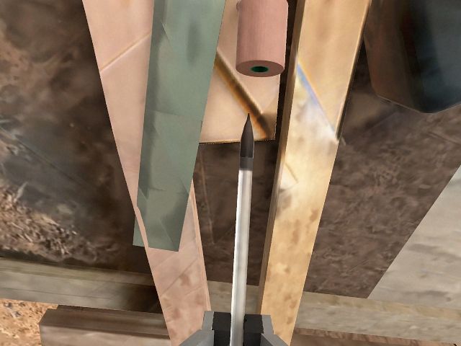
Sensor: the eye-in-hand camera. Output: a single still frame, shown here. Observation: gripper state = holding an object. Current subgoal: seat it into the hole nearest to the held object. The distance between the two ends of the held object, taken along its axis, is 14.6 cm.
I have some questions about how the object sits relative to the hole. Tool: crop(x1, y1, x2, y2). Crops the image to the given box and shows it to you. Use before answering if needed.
crop(190, 10, 350, 170)
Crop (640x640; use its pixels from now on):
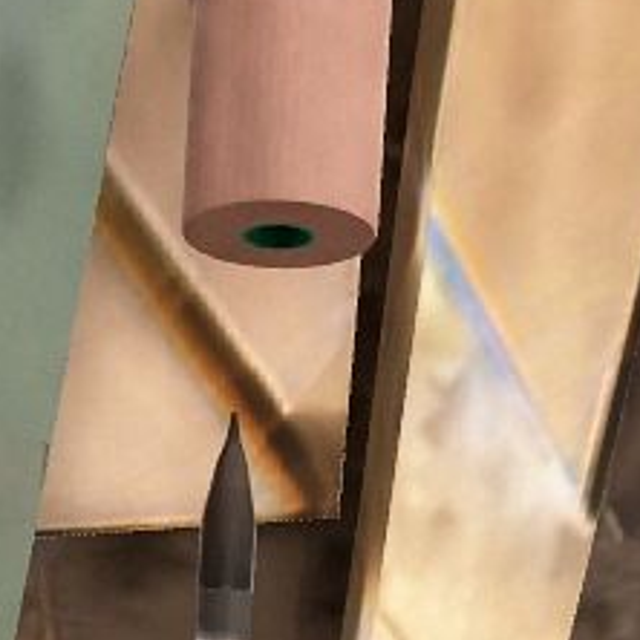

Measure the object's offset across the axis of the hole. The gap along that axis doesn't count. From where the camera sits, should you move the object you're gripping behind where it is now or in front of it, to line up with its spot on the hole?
In front

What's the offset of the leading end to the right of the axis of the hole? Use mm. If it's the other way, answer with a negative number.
-5

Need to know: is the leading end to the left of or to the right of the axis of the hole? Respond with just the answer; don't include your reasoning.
left

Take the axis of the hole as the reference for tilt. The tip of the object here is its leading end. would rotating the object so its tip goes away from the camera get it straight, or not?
no

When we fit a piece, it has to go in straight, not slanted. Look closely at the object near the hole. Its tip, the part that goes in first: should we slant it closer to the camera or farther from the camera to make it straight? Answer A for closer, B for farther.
A
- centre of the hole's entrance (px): (278, 237)
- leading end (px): (234, 412)
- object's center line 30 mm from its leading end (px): (222, 628)
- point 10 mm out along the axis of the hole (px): (273, 311)
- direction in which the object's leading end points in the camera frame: [0.06, -1.00, 0.04]
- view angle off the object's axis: 75 degrees
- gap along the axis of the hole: 23 mm
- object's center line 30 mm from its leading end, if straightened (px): (222, 628)
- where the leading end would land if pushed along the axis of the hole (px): (244, 244)
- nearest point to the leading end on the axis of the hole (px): (268, 409)
